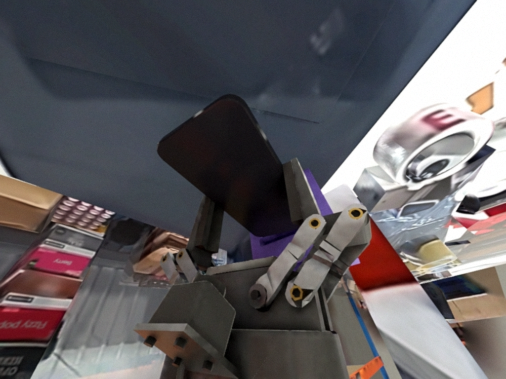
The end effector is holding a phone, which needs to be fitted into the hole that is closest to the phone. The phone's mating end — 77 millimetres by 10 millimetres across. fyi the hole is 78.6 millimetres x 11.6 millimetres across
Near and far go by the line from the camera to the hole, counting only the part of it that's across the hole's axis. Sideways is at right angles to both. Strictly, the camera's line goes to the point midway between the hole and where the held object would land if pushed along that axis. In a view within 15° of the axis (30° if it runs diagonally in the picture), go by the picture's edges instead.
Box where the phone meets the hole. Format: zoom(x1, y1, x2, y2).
zoom(120, 100, 320, 300)
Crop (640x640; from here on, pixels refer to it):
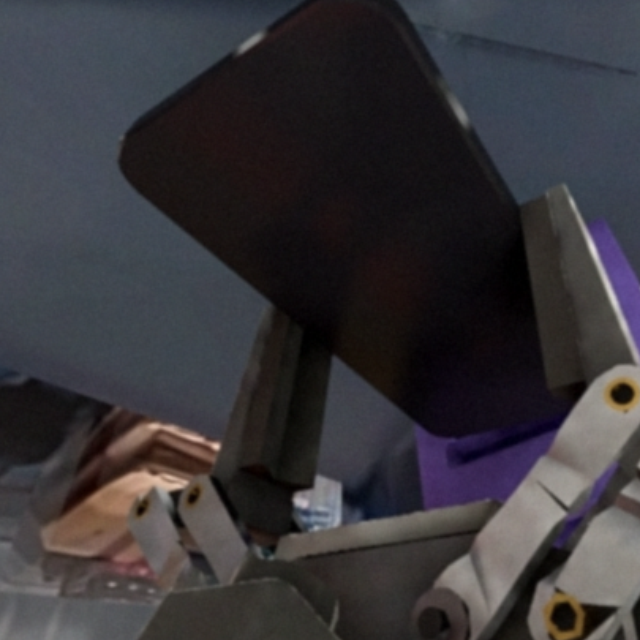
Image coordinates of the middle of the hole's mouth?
(530,424)
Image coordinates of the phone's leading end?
(524,413)
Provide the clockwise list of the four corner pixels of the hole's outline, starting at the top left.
(444,444), (618,376), (629,402), (448,470)
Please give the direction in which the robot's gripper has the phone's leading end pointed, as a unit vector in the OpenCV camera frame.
[0.51, 0.60, 0.62]
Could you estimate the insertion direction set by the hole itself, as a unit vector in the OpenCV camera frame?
[0.52, 0.54, 0.66]
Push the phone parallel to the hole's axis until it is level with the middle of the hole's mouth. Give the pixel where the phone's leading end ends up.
(532,421)
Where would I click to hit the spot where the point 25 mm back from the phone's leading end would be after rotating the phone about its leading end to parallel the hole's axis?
(496,387)
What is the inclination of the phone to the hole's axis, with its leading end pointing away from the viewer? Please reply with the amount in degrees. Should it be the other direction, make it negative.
-3
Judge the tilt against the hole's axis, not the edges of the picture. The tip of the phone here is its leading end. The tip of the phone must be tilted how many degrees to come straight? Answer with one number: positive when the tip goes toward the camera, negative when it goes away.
-3°
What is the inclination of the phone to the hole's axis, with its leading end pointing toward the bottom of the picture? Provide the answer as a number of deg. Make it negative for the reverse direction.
+3
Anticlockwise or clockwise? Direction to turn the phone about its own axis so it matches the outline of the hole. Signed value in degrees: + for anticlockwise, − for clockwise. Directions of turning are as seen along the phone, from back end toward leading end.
+8
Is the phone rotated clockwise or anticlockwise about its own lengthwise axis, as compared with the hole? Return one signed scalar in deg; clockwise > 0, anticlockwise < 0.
+8
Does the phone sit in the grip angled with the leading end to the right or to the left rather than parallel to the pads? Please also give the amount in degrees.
0°
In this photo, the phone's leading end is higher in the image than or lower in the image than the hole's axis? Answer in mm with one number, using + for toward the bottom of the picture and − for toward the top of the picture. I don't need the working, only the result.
-2
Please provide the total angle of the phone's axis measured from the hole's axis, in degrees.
4
